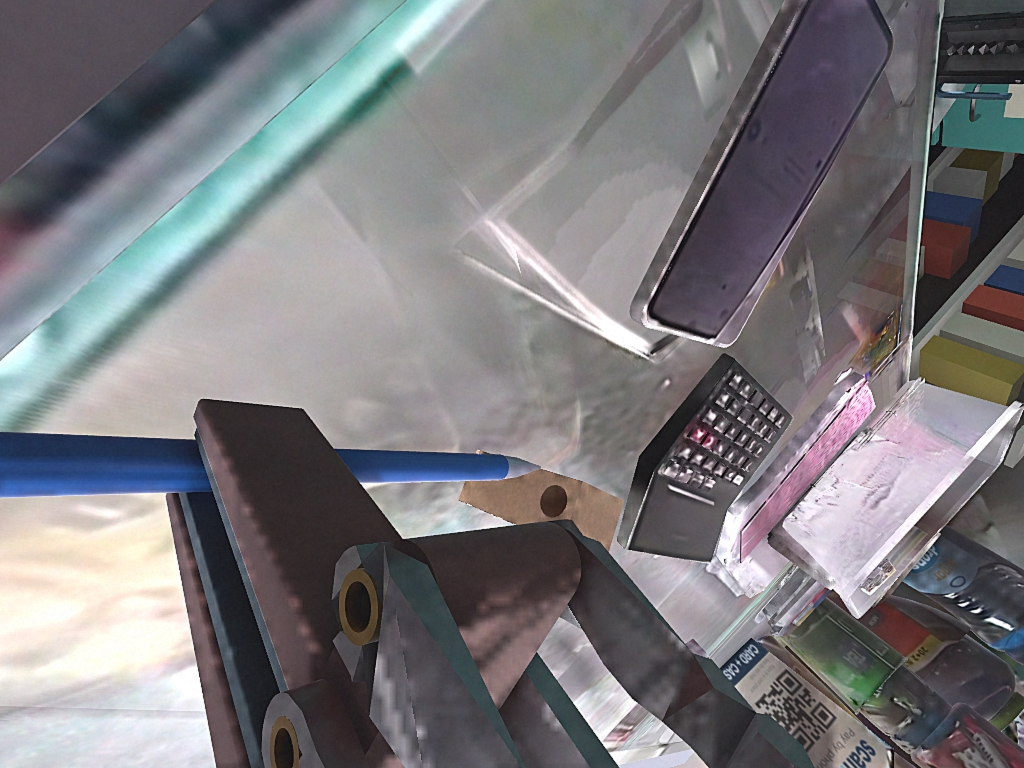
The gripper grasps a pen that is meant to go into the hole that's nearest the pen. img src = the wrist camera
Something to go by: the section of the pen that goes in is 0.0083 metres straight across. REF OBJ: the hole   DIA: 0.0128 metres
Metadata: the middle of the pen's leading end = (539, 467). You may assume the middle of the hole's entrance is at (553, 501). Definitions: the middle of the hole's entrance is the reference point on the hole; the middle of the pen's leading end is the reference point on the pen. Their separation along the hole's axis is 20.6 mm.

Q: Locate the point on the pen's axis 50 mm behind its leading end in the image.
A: (433, 466)

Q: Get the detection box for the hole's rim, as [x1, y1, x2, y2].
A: [540, 485, 567, 517]

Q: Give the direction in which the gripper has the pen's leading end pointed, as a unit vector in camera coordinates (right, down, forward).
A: [0.65, 0.13, 0.75]

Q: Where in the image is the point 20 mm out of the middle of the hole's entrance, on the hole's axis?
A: (522, 489)

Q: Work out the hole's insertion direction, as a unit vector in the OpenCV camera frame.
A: [0.62, 0.39, 0.68]

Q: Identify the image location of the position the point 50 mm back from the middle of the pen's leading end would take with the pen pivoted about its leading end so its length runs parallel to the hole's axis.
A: (440, 421)

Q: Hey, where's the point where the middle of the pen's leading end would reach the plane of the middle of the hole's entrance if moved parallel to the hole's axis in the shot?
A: (570, 481)

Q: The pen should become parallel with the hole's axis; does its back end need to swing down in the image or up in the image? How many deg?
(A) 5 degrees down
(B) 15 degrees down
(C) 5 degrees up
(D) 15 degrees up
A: D

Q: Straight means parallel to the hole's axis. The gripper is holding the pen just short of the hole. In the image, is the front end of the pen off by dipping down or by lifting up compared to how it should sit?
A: up

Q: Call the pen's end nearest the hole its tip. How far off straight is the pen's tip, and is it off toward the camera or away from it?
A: 4°, away from the camera

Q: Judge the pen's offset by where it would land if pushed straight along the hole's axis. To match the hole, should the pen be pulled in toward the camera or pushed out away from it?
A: Pushed out

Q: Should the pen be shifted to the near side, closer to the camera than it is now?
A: No
